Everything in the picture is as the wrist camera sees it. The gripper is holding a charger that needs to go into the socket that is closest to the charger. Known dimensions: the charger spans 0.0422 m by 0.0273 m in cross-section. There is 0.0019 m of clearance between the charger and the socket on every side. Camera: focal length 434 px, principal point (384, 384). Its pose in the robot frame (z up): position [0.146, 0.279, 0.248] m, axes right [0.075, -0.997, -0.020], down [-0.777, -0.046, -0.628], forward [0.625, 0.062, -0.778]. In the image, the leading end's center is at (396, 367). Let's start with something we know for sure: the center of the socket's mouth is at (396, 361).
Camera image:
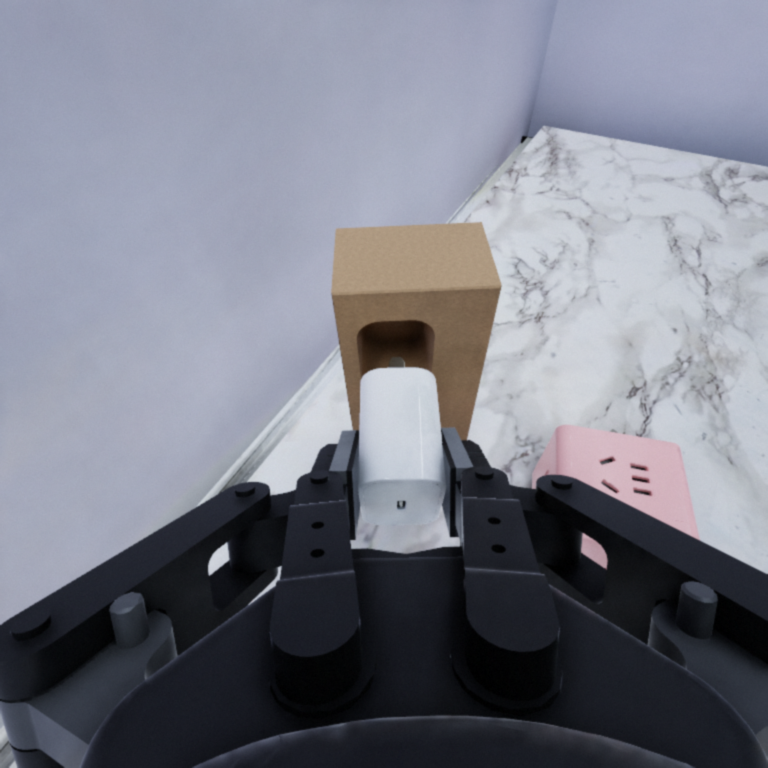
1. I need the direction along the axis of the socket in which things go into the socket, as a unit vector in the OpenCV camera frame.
[-0.03, -0.78, 0.63]
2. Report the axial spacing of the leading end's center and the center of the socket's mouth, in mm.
6 mm
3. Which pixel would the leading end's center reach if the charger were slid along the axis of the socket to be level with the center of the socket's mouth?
(395, 356)
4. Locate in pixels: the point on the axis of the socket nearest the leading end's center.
(396, 372)
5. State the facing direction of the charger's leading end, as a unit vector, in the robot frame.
[0.99, 0.09, 0.06]
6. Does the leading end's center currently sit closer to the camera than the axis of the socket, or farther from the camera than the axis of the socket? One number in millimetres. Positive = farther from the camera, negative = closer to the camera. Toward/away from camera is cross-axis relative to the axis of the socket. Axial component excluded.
-3
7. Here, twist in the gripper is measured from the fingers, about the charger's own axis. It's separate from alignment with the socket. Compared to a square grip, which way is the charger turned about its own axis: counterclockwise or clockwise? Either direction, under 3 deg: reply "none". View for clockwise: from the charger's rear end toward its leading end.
none
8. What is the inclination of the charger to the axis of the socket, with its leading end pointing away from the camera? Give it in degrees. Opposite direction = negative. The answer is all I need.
-3
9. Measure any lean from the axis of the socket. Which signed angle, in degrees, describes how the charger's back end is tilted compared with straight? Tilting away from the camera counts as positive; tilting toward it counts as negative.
+3°
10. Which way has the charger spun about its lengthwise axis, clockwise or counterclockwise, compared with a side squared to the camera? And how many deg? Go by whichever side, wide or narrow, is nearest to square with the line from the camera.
clockwise, 2 deg
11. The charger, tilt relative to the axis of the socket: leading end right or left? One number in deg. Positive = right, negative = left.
1
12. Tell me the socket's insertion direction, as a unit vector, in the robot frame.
[0.99, 0.11, 0.00]
